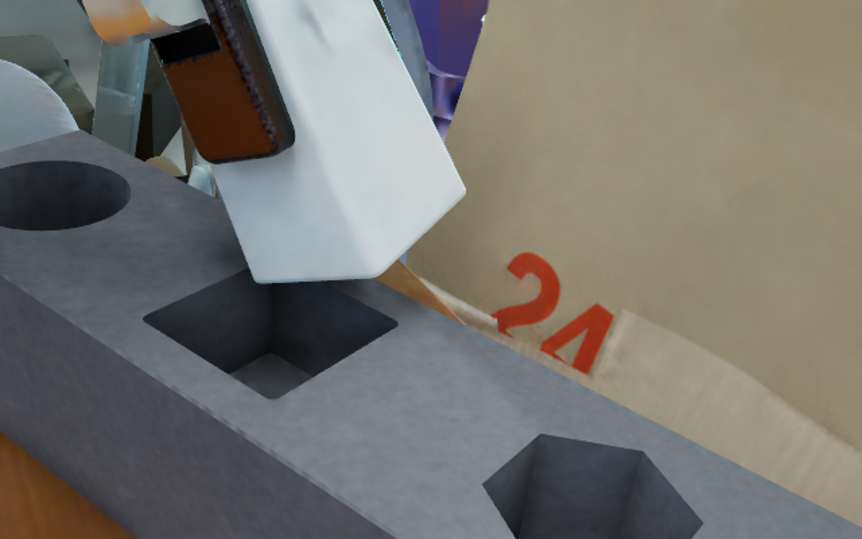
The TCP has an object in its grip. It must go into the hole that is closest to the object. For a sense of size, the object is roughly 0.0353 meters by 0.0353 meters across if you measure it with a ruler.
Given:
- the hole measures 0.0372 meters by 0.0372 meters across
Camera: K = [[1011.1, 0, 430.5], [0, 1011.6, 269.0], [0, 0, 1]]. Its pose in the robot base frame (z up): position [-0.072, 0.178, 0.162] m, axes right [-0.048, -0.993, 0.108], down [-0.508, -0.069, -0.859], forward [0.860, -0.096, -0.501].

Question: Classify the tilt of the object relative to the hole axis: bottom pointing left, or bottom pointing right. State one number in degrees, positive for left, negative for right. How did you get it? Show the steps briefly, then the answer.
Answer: Bottom at (362, 239)
50 mm back along its center line: (263, 14)
If it were straight, that would be at (382, 5)
The difference has a component of 118.7 px left
At about 5.32 px/mm, that's 118.7 / 5.32 = 22.3 mm
Its tail end leans asin(22.3 / 50) = 26° that way, so its bottom points right
Answer: -26
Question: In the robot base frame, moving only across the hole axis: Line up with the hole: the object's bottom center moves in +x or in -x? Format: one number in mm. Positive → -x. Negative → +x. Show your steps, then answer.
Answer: Move right ≈ -17.3 mm, along [0.02, -1.00, 0.00]
Move away from the camera ≈ -14.9 mm, along [1.00, 0.02, 0.00]
x: -17.3 × 0.02 + -14.9 × 1.0 = -15.2 mm
Answer: +15.2
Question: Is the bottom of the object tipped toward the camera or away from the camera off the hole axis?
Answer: toward
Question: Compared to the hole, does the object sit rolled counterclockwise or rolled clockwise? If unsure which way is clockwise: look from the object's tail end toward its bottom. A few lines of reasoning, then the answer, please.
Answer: Across its bottom, its midline runs from (312, 283) to (407, 200)
Matched to the hole, that would run from (307, 283) to (412, 199)
So it's rolled about 5° counterclockwise
Answer: counterclockwise
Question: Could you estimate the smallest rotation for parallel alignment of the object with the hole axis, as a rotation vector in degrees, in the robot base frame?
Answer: [27, -7, 0]
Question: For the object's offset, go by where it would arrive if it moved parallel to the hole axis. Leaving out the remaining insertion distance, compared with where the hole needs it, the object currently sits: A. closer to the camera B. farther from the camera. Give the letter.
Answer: B
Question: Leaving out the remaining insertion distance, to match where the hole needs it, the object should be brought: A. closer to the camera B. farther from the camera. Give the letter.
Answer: A
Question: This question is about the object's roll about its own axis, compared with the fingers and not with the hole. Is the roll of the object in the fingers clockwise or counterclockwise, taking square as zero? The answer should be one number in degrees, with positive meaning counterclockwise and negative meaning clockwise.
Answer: 0
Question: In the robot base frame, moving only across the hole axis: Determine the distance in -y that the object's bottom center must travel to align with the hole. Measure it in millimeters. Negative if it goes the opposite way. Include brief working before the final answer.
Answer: Move right ≈ -17.3 mm, along [0.02, -1.00, 0.00]
Move away from the camera ≈ -14.9 mm, along [1.00, 0.02, 0.00]
y: -17.3 × -1.0 + -14.9 × 0.02 = 17.0 mm
Answer: -17.0
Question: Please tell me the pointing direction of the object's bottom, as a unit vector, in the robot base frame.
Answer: [-0.12, -0.45, -0.89]
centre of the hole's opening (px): (273, 321)
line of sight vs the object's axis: 71°
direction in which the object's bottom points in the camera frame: [0.35, 0.85, 0.38]
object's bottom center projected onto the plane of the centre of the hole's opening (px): (358, 287)
